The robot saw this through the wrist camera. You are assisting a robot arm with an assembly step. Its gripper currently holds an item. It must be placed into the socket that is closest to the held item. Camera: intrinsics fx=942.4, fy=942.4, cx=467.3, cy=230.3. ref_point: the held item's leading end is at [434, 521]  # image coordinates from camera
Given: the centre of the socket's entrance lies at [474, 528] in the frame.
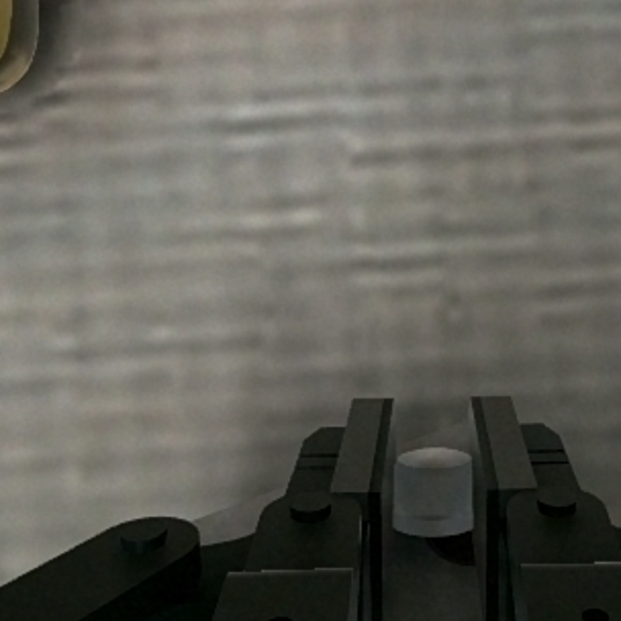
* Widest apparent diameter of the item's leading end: 87 px
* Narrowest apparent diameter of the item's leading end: 29 px
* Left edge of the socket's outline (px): [429, 529]
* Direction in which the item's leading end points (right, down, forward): [0.00, 1.00, 0.04]
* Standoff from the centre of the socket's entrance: 3.8 mm
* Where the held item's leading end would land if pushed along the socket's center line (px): [434, 539]
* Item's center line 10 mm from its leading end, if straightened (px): [433, 473]
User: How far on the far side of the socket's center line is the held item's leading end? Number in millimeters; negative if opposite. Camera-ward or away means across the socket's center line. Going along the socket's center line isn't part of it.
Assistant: -2.3
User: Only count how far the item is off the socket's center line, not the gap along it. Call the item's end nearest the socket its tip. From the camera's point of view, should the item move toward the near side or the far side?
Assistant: Toward the far side.
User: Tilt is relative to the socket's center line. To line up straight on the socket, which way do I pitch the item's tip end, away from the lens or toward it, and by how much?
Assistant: Away from the lens, 23.4°
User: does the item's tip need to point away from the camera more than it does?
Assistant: yes
